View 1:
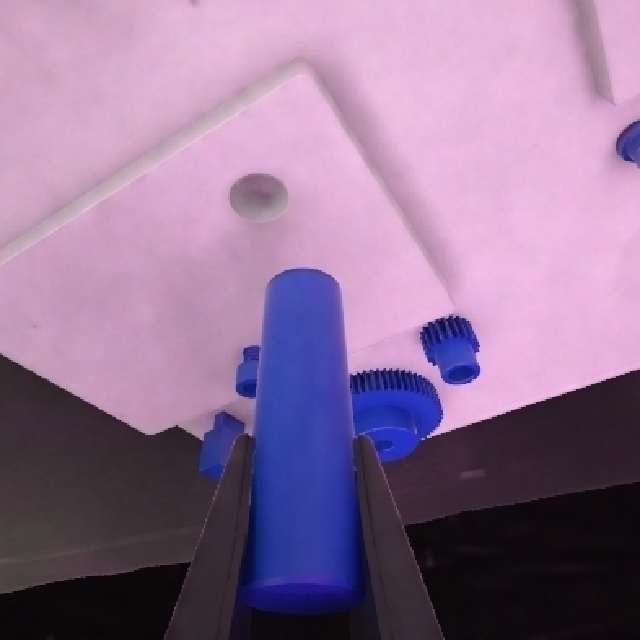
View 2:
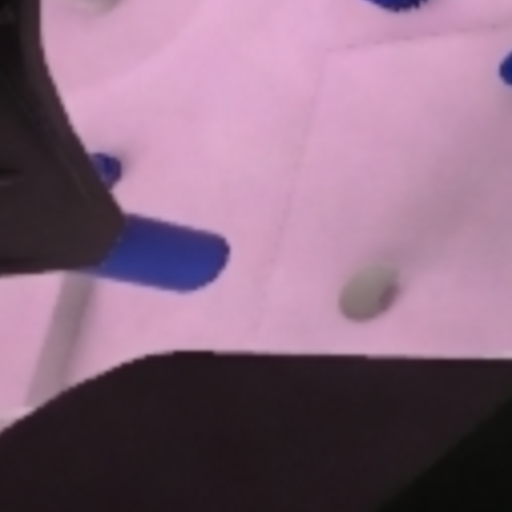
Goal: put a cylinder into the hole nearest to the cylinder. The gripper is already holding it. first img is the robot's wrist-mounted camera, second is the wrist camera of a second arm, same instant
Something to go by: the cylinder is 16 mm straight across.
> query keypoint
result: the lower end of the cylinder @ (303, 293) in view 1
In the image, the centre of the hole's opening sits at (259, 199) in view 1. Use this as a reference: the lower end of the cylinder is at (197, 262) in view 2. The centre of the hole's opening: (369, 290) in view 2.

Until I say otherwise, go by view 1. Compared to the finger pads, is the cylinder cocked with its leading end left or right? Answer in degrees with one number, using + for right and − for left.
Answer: 0

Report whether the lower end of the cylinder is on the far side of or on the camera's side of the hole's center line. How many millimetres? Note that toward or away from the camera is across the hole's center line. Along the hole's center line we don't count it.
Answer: camera's side, 4.3 mm

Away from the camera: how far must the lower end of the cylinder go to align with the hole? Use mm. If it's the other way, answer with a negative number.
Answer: 4.3

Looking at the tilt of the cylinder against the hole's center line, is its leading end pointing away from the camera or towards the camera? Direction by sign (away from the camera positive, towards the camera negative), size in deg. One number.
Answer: -1
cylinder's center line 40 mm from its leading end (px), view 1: (302, 514)
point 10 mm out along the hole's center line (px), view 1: (258, 220)
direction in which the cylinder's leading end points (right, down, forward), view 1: [0.01, -0.61, 0.79]
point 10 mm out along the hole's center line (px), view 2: (339, 284)
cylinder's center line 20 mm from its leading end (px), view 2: (122, 246)
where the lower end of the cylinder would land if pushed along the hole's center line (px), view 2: (331, 290)
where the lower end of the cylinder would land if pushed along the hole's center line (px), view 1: (295, 185)
